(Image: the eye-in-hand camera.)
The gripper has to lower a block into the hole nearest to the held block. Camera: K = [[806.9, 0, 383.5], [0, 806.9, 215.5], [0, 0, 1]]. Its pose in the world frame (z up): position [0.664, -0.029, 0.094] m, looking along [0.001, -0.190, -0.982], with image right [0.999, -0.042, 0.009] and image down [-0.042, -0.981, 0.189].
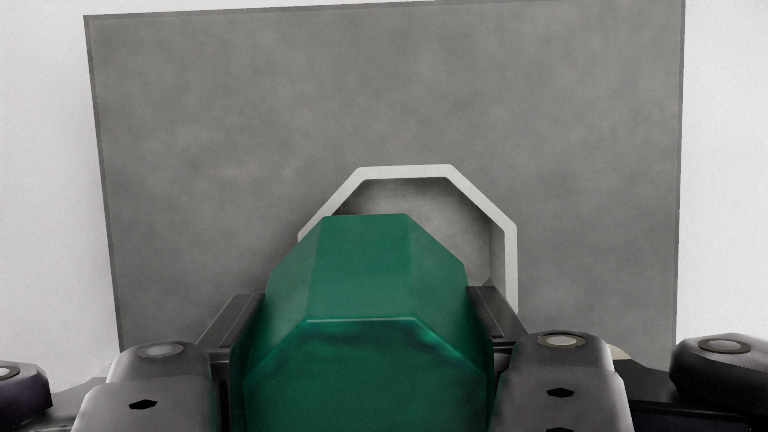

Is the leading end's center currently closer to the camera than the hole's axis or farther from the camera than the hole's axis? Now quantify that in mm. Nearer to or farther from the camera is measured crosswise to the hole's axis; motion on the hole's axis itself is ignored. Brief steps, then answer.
Leading end at [369, 302], hole at [408, 274]
Gap along the axis ≈ 5.0 mm
Pushed straight in, it lands at [369, 294]
Its miss has a component of 18.2 px farther from the camera
Scale that way ≈ 4.83 px/mm
Offset = 18.2 / 4.83 = 3.8 mm
Final answer: Farther, 3.8 mm
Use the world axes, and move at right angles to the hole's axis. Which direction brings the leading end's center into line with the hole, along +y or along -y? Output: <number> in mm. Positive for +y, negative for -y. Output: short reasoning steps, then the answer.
Move right ≈ 8.0 mm, along [1.00, 0.01, 0.00]
Move farther from the camera ≈ -3.8 mm, along [0.01, -1.00, 0.00]
y: 8.0 × 0.01 + -3.8 × -1.0 = 3.9 mm
Final answer: 3.9
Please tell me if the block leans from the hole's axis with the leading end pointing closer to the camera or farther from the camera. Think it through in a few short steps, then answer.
Leading end at [369, 302]
30 mm back along its center line: [366, 391]
If it were straight, that would be at [367, 358]
The difference has a component of 35.1 px farther from the camera
At about 5.95 px/mm, that's 35.1 / 5.95 = 5.9 mm
Its rear end leans asin(5.9 / 30) = 11° that way, so its leading end points closer to the camera
Final answer: Closer
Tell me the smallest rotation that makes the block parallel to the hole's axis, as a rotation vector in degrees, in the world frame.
[-11, 1, 0]
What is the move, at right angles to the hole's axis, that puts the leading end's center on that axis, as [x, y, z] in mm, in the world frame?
[7.9, 3.9, 0.0]
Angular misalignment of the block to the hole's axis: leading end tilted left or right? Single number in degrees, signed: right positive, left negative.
1
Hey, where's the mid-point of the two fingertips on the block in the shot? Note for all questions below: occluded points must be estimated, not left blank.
[368, 347]
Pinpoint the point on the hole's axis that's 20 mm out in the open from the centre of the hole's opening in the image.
[412, 304]
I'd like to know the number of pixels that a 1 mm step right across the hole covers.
5.0
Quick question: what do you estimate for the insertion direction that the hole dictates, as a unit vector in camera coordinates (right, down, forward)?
[-0.01, -0.19, 0.98]
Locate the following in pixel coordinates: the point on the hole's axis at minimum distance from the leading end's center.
[409, 281]
